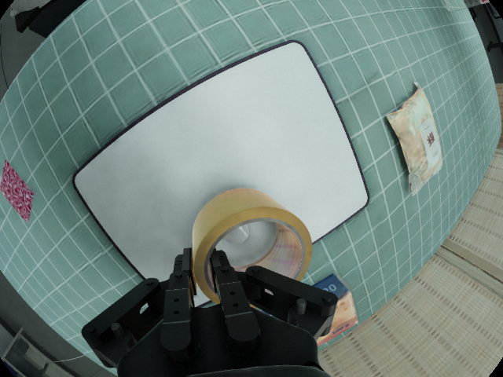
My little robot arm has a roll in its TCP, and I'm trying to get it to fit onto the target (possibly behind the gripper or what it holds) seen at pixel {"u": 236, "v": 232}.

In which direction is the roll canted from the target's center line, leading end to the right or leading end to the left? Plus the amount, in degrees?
5.1 degrees left

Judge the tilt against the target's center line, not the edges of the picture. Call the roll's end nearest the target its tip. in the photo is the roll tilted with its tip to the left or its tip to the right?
left

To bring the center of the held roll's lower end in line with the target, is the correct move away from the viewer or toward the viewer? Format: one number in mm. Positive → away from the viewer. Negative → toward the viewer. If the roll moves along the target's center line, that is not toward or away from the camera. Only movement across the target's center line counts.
+0.4

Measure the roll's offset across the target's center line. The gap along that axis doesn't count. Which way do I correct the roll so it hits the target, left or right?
left
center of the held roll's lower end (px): [240, 234]
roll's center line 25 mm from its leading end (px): [247, 247]
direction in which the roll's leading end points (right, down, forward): [-0.27, -0.23, 0.93]
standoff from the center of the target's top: 8.1 mm
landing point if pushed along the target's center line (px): [239, 231]
